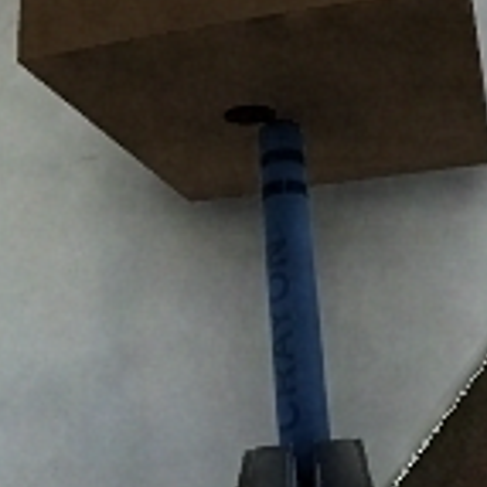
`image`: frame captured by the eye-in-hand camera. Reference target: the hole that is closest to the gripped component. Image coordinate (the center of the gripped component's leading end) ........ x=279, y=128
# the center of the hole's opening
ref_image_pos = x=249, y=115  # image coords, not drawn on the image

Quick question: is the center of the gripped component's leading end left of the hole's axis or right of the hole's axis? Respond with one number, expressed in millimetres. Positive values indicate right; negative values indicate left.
5
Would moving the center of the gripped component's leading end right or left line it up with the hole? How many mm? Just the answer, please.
5 mm left
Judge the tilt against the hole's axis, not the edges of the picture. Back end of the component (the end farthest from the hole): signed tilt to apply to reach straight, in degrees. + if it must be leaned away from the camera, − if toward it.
10°
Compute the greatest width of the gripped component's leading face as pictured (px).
43
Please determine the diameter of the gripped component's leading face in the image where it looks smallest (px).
22
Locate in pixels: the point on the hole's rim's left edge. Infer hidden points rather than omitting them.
x=222, y=116
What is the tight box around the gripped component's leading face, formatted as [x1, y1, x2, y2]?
[258, 117, 301, 139]
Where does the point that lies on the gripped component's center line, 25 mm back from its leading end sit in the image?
x=290, y=262
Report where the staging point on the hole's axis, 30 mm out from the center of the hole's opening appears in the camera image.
x=260, y=287
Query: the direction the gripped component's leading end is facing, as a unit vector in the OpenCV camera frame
[-0.08, -0.92, 0.38]
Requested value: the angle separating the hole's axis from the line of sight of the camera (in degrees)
69
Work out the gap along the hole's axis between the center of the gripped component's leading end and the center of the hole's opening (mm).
2
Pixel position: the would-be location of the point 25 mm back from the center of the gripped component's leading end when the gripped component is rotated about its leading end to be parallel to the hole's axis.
x=289, y=270
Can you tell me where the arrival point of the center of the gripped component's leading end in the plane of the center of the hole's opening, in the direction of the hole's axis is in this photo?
x=278, y=115
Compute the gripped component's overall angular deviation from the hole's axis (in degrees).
11
